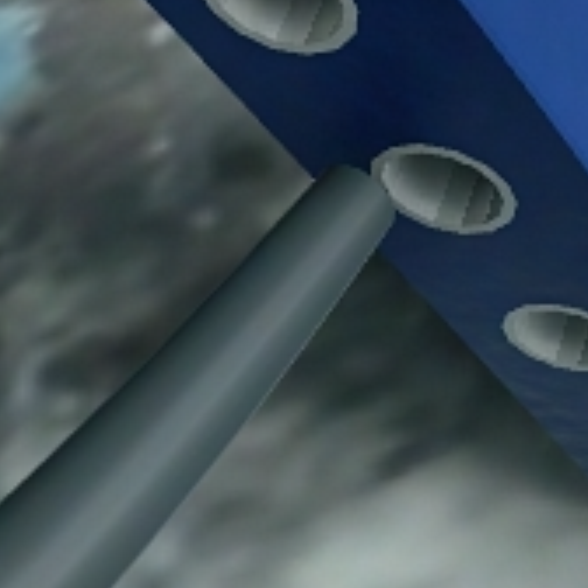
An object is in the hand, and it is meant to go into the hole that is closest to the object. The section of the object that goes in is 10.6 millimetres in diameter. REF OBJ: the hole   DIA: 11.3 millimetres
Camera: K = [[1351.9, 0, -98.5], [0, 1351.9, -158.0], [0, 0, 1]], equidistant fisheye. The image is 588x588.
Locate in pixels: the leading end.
[358, 196]

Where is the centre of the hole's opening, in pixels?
[442, 190]

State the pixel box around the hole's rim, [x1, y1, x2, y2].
[382, 152, 503, 226]

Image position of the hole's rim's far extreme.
[429, 220]

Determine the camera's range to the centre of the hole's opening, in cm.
12.1 cm

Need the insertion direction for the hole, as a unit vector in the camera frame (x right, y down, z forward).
[0.50, -0.68, 0.54]

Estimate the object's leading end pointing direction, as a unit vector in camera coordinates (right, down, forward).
[0.70, -0.55, 0.46]

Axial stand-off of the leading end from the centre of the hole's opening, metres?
0.0036 m

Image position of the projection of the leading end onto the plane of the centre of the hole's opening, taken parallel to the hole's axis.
[371, 162]

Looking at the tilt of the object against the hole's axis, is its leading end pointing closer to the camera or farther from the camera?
Farther

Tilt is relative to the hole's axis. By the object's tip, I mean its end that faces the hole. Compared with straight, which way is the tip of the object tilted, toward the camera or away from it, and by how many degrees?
Away from the camera, 3°

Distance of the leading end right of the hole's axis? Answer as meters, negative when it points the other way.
-0.0068

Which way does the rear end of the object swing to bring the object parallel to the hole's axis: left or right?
Right

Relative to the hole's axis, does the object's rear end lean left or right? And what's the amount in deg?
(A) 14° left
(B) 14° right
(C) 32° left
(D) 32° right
A
